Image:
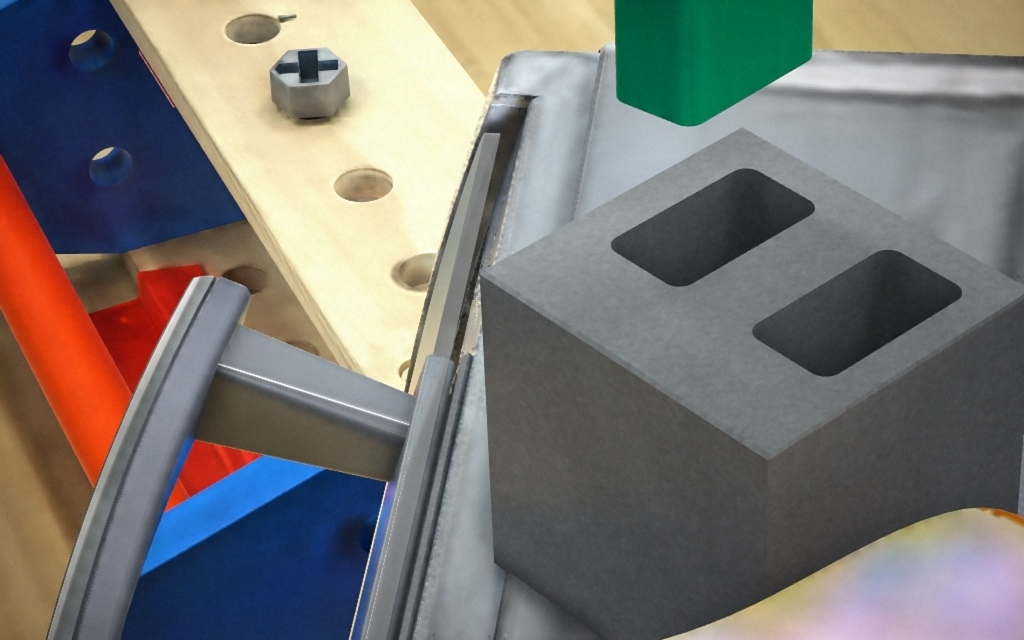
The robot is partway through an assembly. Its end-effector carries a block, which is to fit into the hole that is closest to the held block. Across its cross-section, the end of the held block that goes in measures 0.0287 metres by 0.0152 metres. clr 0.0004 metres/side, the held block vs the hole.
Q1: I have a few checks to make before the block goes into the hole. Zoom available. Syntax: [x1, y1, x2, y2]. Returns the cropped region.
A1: [450, 0, 910, 460]
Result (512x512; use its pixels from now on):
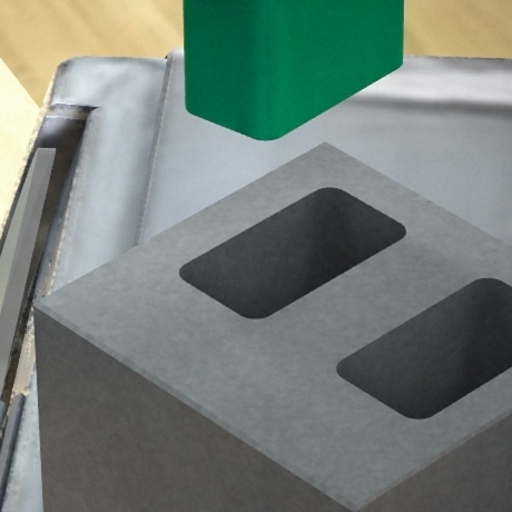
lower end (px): (295, 86)
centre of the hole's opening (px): (293, 251)
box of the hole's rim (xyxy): [170, 182, 415, 324]
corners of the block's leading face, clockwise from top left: (176, 110), (319, 29), (411, 62), (268, 146)
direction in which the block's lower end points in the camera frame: [0.03, 0.85, 0.53]
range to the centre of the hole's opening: 48.9 cm
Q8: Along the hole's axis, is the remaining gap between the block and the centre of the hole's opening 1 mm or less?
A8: no
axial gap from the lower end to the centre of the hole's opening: 26.1 mm
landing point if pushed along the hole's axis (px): (294, 251)
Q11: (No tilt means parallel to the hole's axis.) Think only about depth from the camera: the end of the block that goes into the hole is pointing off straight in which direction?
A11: Toward the camera
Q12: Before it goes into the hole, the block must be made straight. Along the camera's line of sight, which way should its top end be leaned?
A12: Toward the camera
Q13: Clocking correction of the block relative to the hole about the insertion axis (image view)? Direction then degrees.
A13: CW 6 deg
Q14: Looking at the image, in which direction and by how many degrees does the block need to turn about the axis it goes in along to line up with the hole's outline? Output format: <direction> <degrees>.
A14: clockwise 6
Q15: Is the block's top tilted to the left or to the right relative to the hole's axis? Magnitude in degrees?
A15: 0 degrees
